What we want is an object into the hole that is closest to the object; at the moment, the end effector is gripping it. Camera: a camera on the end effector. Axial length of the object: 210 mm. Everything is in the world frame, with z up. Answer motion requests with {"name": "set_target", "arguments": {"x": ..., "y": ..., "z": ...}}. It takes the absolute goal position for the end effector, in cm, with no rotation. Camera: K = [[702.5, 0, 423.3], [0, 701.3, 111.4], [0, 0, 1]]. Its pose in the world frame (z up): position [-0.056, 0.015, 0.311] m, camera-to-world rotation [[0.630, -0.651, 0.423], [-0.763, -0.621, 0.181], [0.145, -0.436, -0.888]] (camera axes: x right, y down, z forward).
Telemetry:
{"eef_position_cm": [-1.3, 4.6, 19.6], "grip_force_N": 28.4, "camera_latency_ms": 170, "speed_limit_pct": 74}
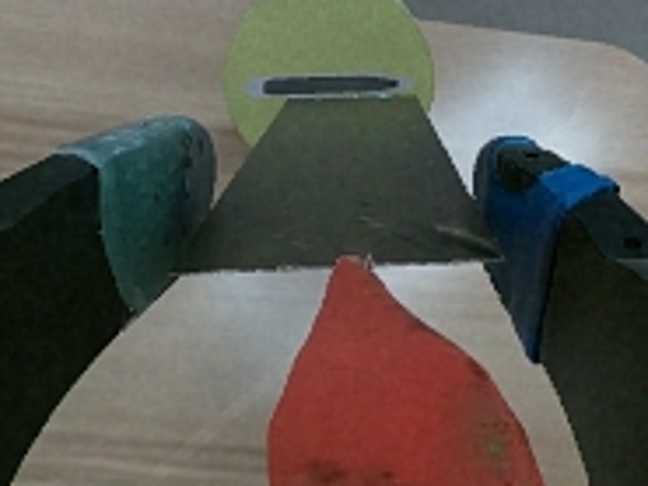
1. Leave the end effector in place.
{"name": "set_target", "arguments": {"x": -1.3, "y": 4.6, "z": 19.6}}
